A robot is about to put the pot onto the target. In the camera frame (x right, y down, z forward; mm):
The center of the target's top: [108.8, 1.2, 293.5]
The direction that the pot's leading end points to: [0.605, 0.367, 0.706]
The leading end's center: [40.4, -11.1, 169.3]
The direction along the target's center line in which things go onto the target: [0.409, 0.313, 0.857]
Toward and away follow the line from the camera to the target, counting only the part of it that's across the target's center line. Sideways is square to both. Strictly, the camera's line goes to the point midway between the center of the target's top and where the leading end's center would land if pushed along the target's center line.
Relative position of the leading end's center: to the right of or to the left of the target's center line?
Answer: Left
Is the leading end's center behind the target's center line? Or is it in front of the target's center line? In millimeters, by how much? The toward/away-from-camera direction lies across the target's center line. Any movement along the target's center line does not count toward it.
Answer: 27 mm in front
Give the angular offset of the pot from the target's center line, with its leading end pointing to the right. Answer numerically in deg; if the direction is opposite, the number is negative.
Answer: 12
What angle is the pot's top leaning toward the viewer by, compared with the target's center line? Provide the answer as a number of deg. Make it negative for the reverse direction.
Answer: -9
